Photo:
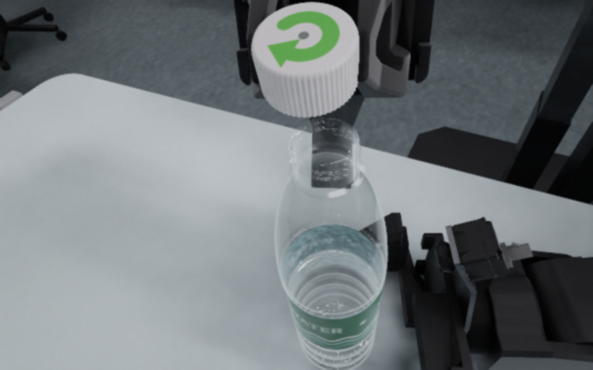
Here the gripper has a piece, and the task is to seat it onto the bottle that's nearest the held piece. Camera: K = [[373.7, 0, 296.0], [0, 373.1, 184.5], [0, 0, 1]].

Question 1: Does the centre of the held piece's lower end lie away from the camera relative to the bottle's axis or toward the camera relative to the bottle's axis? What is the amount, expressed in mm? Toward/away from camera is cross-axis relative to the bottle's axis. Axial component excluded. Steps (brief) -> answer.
Bottom at [309, 78], bottle at [323, 140]
Gap along the axis ≈ 30.8 mm
Pushed straight on, it lands at [315, 147]
Its miss has a component of 6.8 px toward the camera
Scale that way ≈ 1.78 px/mm
Offset = 6.8 / 1.78 = 3.8 mm
So: toward, 3.8 mm

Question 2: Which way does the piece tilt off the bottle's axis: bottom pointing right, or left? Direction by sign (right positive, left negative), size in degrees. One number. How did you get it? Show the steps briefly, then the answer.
Bottom at [309, 78]
10 mm back along its center line: [306, 54]
If it were straight, that would be at [306, 50]
The difference has a component of 1.0 px left
At about 3.34 px/mm, that's 1.0 / 3.34 = 0.3 mm
Its top leans asin(0.3 / 10) = 2° that way, so its bottom points right
So: +2

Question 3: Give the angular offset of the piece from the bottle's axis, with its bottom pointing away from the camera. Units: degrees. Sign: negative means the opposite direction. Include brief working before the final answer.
Bottom at [309, 78]
10 mm back along its center line: [306, 54]
If it were straight, that would be at [306, 50]
The difference has a component of 3.8 px toward the camera
At about 1.77 px/mm, that's 3.8 / 1.77 = 2.1 mm
Its top leans asin(2.1 / 10) = 12° that way, so its bottom points away from the camera
So: +12

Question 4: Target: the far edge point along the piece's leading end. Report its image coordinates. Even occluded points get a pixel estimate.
[306, 44]

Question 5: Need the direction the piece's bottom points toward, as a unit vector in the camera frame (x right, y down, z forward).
[0.13, 0.46, 0.88]

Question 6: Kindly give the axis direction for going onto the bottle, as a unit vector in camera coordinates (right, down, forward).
[0.10, 0.64, 0.76]

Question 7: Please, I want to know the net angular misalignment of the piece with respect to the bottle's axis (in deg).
12°
